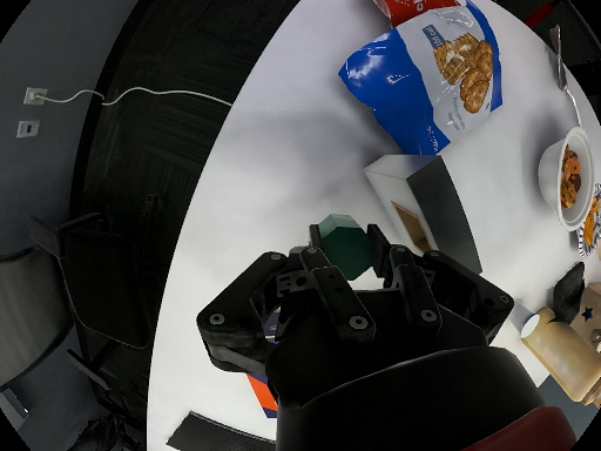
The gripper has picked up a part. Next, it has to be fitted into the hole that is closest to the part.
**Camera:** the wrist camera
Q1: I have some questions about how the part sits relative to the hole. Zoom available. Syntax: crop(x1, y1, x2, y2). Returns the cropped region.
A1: crop(240, 90, 470, 320)
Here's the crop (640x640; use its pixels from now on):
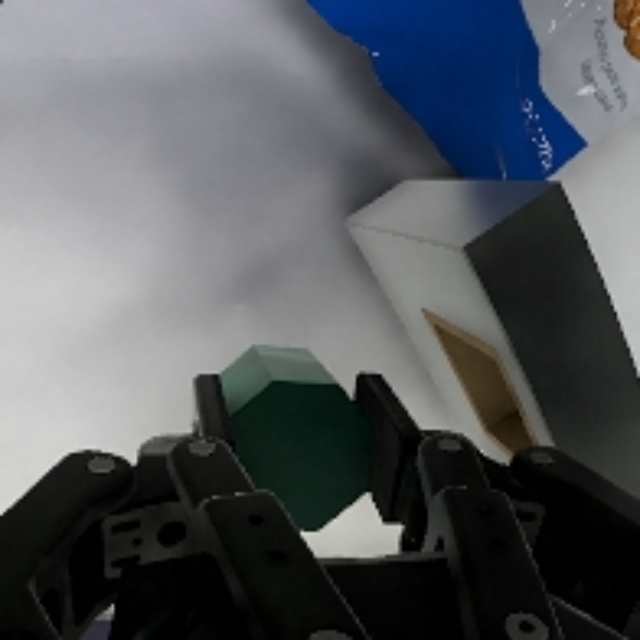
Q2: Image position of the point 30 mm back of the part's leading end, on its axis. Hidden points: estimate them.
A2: (249, 460)
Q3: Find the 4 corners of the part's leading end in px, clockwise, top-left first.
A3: (303, 344), (336, 379), (382, 437), (342, 391)
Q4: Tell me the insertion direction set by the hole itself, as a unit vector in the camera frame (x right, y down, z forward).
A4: [0.83, -0.54, -0.17]
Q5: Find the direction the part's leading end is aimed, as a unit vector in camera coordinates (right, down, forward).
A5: [0.75, -0.64, -0.17]
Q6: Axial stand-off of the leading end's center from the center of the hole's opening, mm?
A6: 36.0 mm
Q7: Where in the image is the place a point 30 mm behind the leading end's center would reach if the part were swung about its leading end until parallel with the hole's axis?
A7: (241, 448)
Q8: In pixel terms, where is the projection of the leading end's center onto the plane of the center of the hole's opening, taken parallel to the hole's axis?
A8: (454, 310)
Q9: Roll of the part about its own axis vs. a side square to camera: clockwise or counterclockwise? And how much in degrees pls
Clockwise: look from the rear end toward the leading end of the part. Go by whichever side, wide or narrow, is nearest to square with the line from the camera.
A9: clockwise, 20.8 degrees
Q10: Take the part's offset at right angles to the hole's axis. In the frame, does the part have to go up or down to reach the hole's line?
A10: It has to go down in the frame.
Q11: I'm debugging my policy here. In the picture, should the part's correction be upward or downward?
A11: Downward
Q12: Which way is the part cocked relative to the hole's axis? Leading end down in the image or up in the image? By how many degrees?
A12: up, 7.0 degrees
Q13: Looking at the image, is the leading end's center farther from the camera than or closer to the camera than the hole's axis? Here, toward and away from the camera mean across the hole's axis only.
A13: closer
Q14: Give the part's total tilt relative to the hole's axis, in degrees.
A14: 7.2 degrees
